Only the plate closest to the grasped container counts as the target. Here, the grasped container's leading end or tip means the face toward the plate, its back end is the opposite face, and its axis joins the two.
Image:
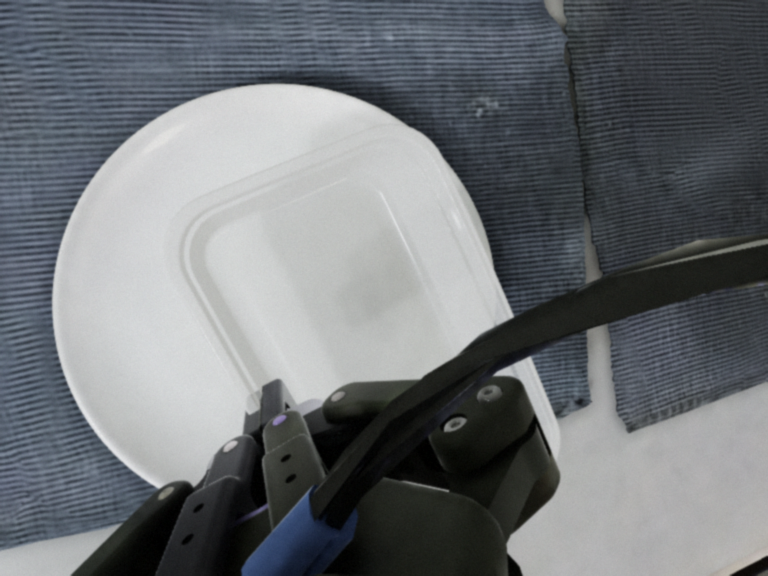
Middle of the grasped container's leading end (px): (355, 336)
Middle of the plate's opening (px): (299, 306)
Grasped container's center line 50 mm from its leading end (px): (389, 363)
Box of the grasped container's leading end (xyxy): [196, 161, 483, 502]
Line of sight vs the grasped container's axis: 18°
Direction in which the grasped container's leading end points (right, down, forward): [-0.30, -0.09, 0.95]
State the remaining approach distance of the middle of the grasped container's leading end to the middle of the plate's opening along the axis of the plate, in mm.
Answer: Hard to tell when looking along the axis: roughly 0 to 17 mm. A side view would settle it.
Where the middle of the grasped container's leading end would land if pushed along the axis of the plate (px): (351, 333)
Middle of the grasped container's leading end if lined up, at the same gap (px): (301, 308)
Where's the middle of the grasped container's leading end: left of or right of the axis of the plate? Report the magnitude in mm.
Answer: Right, 24 mm
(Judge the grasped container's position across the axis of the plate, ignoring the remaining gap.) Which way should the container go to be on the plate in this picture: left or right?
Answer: left
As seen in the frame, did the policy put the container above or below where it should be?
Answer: Below
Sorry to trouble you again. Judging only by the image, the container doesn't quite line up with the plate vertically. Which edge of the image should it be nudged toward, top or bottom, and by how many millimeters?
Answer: Top, 14 mm
